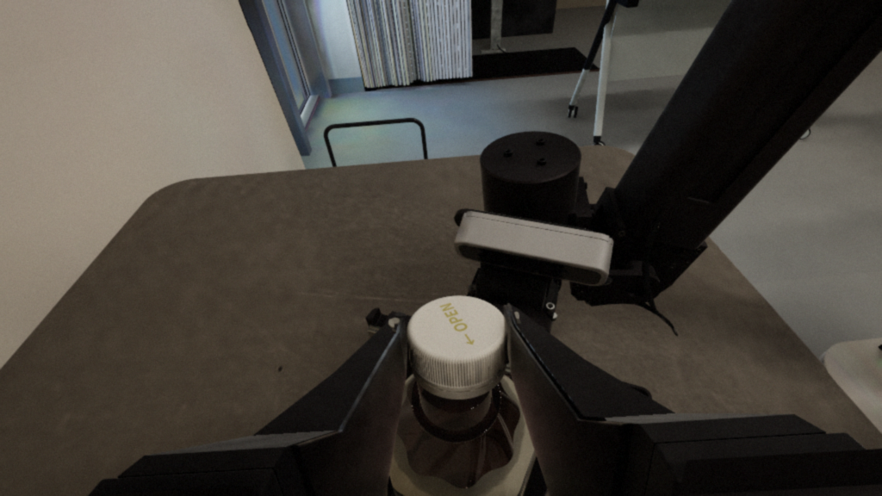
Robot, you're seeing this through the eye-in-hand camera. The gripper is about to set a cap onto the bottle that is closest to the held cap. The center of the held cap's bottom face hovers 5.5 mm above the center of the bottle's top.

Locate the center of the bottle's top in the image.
(454, 374)
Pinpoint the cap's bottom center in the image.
(458, 360)
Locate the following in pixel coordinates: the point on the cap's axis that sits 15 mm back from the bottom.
(456, 323)
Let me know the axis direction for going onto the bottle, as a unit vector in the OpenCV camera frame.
[0.05, 0.73, 0.68]
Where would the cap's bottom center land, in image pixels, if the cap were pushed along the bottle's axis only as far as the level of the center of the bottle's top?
(459, 369)
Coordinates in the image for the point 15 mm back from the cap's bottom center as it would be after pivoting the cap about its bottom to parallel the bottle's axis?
(457, 333)
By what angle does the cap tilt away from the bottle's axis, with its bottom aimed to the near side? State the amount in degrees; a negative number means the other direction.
14
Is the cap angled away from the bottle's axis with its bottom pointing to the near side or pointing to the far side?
Near side
